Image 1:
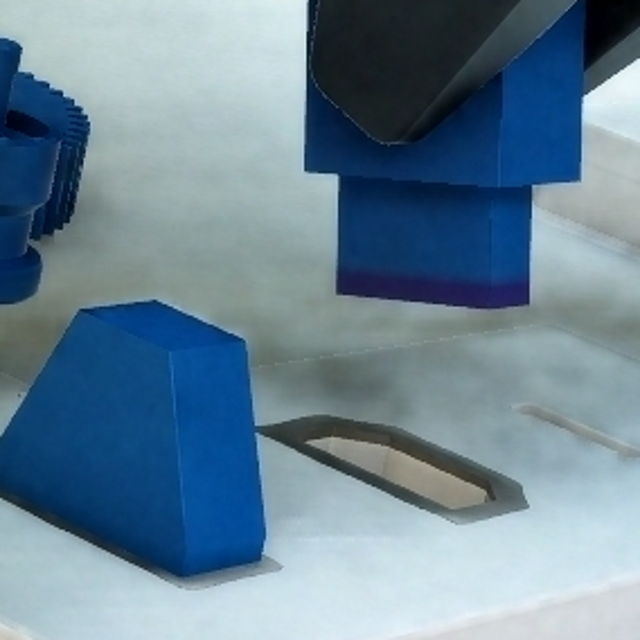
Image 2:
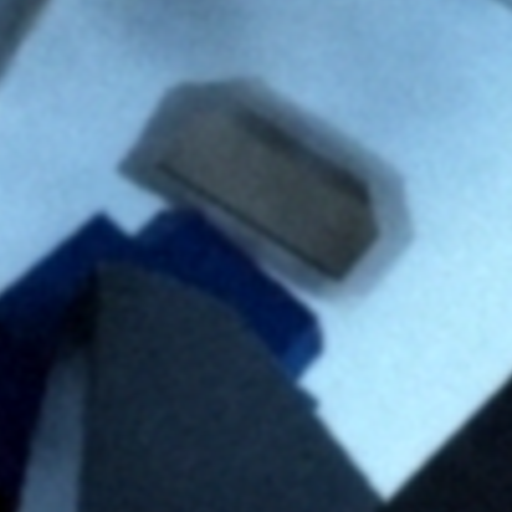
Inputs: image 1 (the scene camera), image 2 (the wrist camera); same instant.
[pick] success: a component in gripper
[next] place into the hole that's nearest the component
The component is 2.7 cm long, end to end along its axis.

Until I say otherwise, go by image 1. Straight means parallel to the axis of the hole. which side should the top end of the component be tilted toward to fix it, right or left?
right
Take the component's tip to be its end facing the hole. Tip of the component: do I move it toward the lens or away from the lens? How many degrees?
Away from the lens, 9°
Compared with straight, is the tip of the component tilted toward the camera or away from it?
The tip is tilted 9° toward the camera.
